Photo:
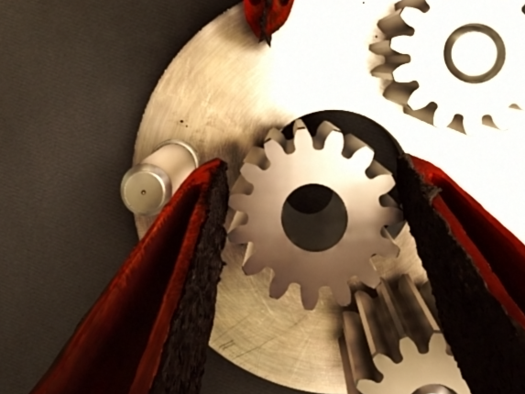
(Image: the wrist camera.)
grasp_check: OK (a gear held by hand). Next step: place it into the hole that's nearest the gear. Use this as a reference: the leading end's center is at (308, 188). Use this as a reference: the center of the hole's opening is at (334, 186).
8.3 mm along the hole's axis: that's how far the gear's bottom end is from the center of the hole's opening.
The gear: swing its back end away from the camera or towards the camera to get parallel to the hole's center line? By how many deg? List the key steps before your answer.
If it were straight, the gear would be seen about 20° from end-on
It's seen about 15° from end-on
Its back end leans 20 - 15 = 5° towards the camera, so its leading end points away from the camera
So: 5° away
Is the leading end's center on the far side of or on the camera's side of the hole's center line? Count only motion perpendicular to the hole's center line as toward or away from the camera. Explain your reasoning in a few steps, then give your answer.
Leading end at (308, 188), hole at (334, 186)
Gap along the axis ≈ 8.3 mm
Pushed straight in, it lands at (306, 179)
Its miss has a component of 13.6 px towards the camera
Scale that way ≈ 3.04 px/mm
Offset = 13.6 / 3.04 = 4.5 mm
So: camera's side
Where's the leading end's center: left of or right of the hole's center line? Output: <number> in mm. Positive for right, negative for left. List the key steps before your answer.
Leading end at (308, 188), hole at (334, 186)
Gap along the axis ≈ 8.3 mm
Pushed straight in, it lands at (306, 179)
Its miss has a component of 24.9 px left
Scale that way ≈ 3.03 px/mm
Offset = 24.9 / 3.03 = 8.2 mm
So: -8.2
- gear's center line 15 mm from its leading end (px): (311, 203)
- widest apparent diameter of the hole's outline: 156 px
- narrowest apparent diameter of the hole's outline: 151 px
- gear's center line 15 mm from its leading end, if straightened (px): (311, 208)
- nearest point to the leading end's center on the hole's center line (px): (338, 196)
